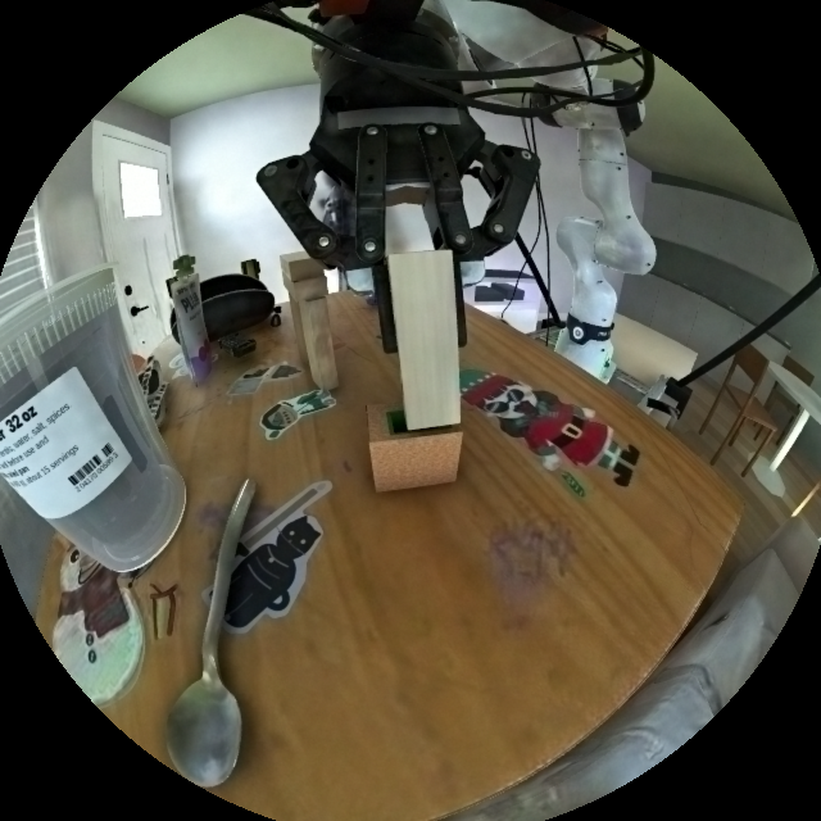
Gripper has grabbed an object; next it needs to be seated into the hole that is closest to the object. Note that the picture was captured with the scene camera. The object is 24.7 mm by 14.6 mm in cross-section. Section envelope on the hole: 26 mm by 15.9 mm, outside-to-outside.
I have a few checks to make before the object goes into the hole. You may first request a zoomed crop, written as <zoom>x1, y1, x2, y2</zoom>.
<zoom>310, 170, 580, 440</zoom>
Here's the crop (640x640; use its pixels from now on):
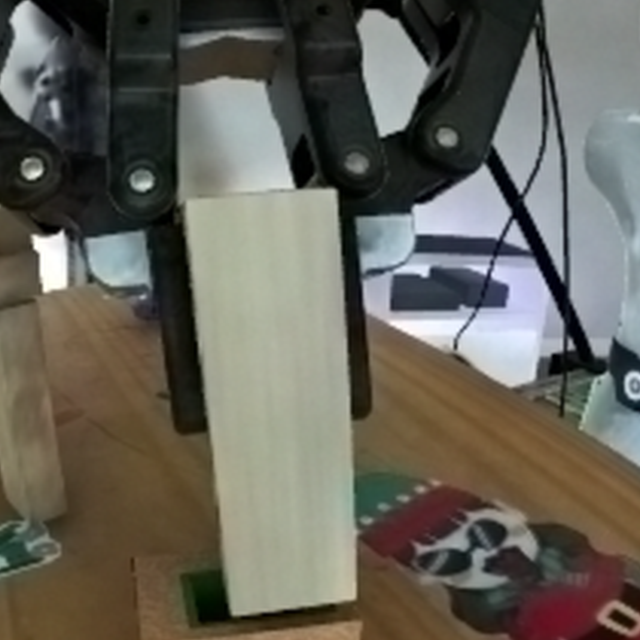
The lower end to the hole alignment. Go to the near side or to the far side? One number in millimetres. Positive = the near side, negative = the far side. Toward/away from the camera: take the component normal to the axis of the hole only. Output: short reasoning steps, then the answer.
Lower end at x=288, y=592, hole at x=256, y=592
Gap along the axis ≈ 4.0 mm
Pushed straight in, it lands at x=287, y=607
Its miss has a component of 14.2 px to the near side
Scale that way ≈ 3.08 px/mm
Offset = 14.2 / 3.08 = 4.6 mm
=> -4.6
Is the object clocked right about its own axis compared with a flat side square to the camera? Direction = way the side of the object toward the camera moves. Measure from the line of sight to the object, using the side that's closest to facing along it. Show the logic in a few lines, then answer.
Across its lower end, its midline runs from x=227, y=600 to x=348, y=583
Square to the camera, that would run from x=226, y=596 to x=349, y=587
So it's rolled about 8° right
=> Yes
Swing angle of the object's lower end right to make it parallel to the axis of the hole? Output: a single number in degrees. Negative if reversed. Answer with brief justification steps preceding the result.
Lower end at x=288, y=592
50 mm back along its center line: x=268, y=339
If it were straight, that would be at x=297, y=350
The difference has a component of 29.6 px left
At about 5.96 px/mm, that's 29.6 / 5.96 = 5.0 mm
Its upper end leans asin(5.0 / 50) = 6° that way, so its lower end points right
=> -6
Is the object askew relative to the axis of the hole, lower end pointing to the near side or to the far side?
Near side
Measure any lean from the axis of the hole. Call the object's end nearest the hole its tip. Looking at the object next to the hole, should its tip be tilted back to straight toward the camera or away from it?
Its tip should be tilted back away from the camera.
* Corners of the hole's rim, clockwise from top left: x=189, y=575, x=307, y=563, x=326, y=609, x=199, y=624
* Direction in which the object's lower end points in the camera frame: [0.10, 0.89, 0.45]
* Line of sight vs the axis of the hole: 51°
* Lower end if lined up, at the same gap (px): x=256, y=577
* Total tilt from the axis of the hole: 11°
